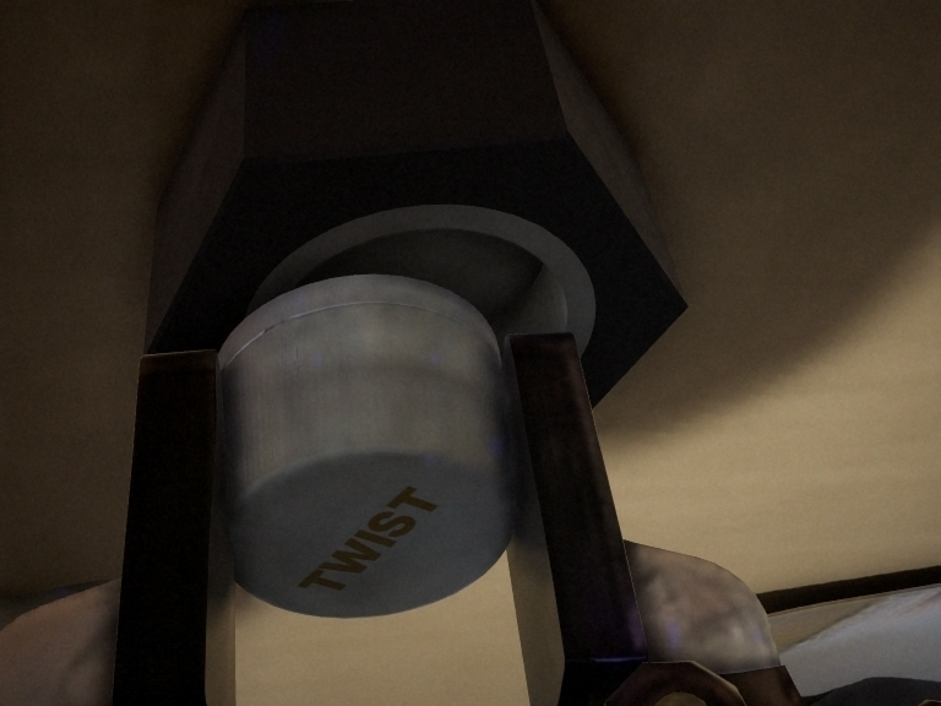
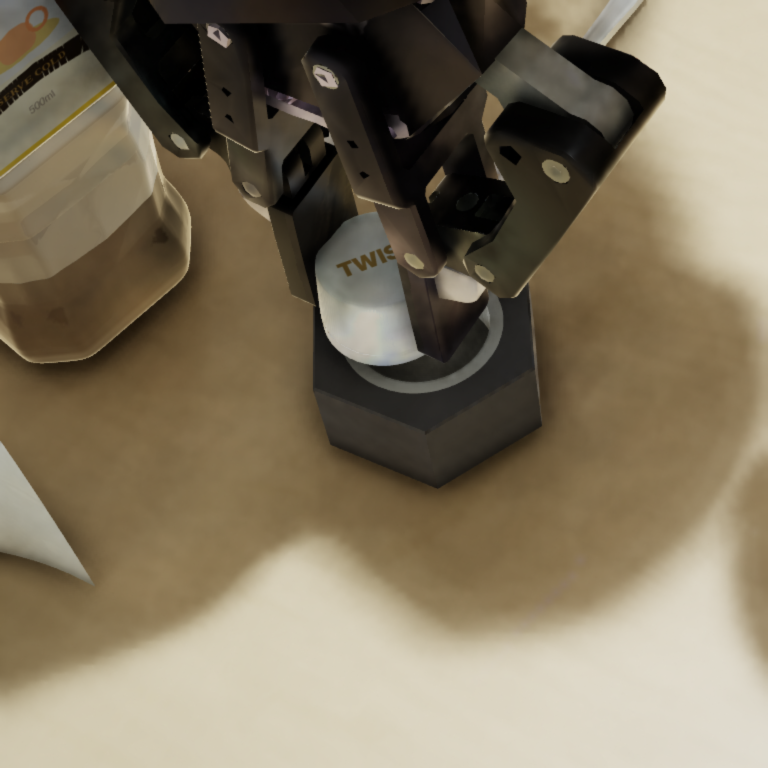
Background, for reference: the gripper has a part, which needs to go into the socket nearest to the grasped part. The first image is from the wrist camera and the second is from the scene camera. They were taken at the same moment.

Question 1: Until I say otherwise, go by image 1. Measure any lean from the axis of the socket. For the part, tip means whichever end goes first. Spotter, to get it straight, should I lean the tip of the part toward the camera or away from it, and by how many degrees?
Toward the camera, 2°
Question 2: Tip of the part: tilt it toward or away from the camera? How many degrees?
Toward, 2°
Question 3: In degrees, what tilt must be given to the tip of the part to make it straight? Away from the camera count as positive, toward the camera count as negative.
-2°
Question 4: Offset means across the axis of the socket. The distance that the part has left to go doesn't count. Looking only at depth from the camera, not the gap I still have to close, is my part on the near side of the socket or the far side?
It's on the far side.
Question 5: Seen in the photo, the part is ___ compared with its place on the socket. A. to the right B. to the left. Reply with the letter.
B
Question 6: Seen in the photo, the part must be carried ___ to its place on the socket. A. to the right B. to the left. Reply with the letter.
A
